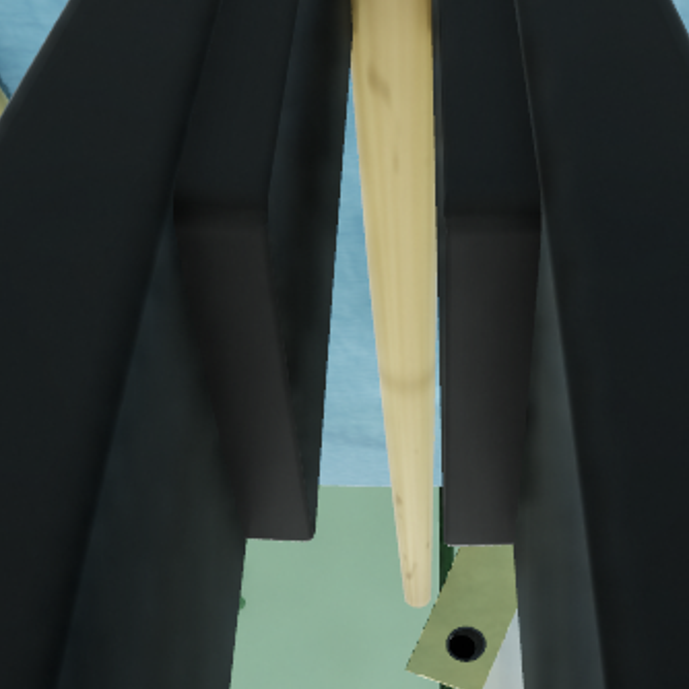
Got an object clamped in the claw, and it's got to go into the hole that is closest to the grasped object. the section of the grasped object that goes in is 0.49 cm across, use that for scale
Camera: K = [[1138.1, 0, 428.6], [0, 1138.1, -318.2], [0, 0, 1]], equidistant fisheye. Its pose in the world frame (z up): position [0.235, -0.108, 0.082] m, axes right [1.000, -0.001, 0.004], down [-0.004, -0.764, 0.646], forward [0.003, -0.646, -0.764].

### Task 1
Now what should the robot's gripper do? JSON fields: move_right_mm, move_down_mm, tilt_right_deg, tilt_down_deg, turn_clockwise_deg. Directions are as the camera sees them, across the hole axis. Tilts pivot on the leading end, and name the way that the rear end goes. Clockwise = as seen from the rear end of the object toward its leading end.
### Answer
{"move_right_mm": 8.0, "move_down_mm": 7.1, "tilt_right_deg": 0, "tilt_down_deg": 16, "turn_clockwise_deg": 0}
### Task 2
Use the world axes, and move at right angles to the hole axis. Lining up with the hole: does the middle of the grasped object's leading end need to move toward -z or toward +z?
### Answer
+z
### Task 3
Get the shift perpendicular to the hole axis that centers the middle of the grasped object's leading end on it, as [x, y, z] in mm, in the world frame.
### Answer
[8.0, 0.0, 7.1]
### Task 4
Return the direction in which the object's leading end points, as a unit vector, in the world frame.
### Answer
[0.01, -0.96, 0.27]
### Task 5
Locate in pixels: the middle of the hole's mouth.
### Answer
(466, 644)
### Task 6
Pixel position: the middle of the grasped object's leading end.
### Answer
(417, 597)
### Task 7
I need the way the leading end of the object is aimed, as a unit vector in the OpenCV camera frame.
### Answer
[0.01, 0.91, 0.42]
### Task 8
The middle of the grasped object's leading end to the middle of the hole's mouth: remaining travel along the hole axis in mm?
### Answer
Hard to tell when looking along the axis: probably 14 to 37 mm. A side view would settle it.
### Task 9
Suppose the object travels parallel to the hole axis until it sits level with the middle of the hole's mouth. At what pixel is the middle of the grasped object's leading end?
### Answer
(419, 608)
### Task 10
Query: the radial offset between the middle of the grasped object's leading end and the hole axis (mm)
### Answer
11 mm
